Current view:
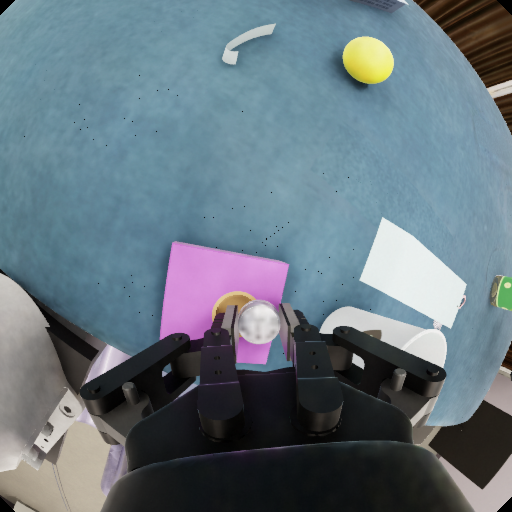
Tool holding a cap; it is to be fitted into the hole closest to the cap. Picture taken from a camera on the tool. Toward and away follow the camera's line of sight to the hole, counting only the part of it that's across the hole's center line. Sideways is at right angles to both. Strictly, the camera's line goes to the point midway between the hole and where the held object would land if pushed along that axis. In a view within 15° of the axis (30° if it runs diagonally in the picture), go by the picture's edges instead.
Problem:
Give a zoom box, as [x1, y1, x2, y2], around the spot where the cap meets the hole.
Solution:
[180, 230, 310, 360]
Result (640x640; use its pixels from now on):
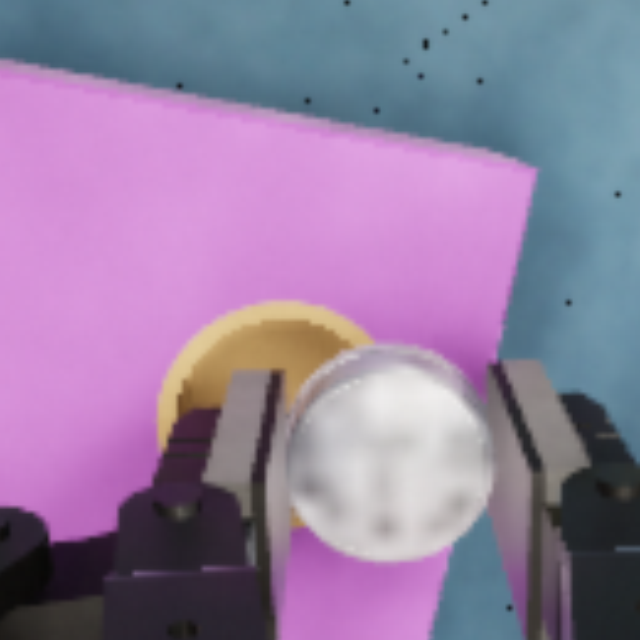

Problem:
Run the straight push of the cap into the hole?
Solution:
No. Tilt the cap's rear end 9.8 degrees right and 7.5 degrees to the far side, pivoting on its leading end. Shift the cap 11.4 mm left and 7.4 mm to the near side. Then push it straight in.

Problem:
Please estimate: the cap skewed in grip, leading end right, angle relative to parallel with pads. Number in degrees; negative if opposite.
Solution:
0.0
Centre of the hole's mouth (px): (279, 419)
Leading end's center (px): (387, 440)
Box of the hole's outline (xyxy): [175, 320, 380, 514]
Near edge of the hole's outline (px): (228, 333)
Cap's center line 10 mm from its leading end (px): (390, 465)
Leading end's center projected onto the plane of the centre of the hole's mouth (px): (374, 421)
